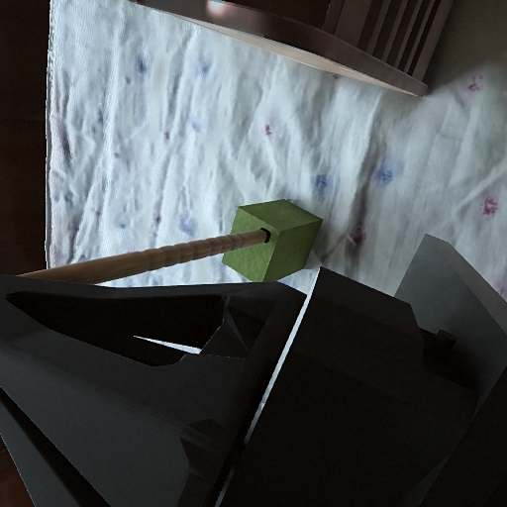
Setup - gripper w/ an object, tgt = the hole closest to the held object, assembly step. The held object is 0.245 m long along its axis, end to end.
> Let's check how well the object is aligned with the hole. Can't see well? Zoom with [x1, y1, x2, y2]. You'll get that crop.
[200, 190, 300, 290]
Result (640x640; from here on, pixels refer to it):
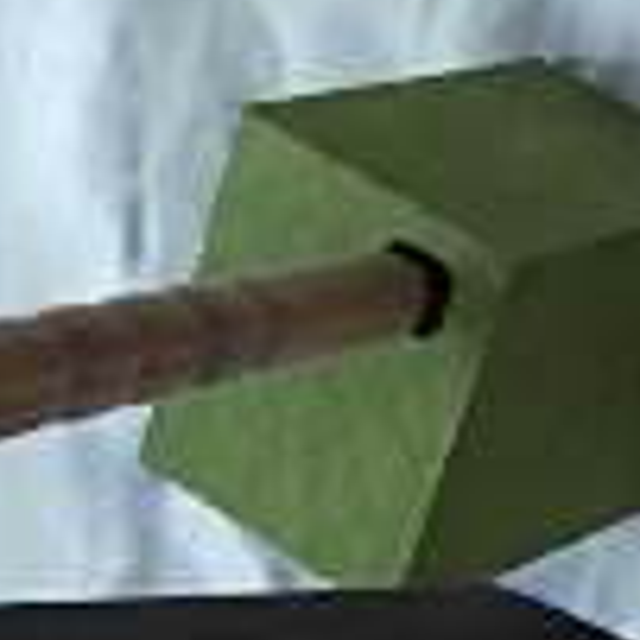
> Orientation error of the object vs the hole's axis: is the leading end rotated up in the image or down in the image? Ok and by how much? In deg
down, 1 degree
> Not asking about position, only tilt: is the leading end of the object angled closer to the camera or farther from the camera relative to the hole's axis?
farther
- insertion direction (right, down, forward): [0.57, -0.19, 0.80]
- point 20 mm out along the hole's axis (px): x=277, y=327
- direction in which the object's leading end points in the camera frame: [0.46, -0.13, 0.88]
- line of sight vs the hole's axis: 35 degrees
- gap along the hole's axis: 3.4 mm
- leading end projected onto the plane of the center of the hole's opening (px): x=410, y=288
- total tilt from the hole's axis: 8 degrees
